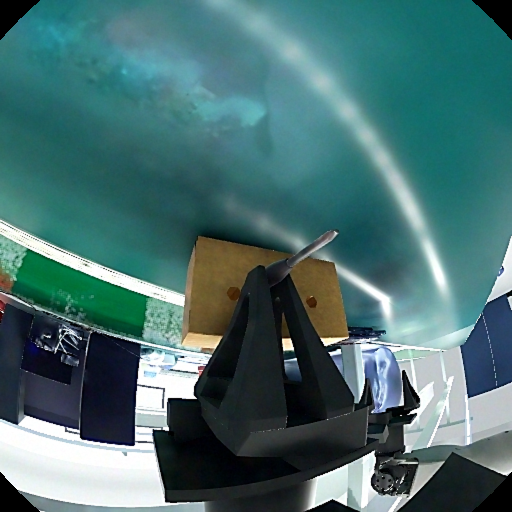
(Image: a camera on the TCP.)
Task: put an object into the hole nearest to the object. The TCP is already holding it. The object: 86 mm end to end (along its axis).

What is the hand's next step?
Swing the object's rear end 2 degrees to the left and 7 degrees toward the top of the picture, pivoting on its leading end. Shift the object 6.0 mm to the left and 0.6 mm toward the top of the picture. Then slide it straight in.

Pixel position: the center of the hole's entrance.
(234, 293)

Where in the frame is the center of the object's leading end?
(246, 291)

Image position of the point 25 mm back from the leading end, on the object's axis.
(263, 280)

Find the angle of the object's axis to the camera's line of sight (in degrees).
27

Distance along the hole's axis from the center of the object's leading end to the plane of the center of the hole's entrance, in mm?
8.1 mm

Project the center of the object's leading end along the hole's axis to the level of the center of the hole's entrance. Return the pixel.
(242, 295)

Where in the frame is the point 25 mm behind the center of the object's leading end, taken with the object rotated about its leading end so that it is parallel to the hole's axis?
(261, 275)
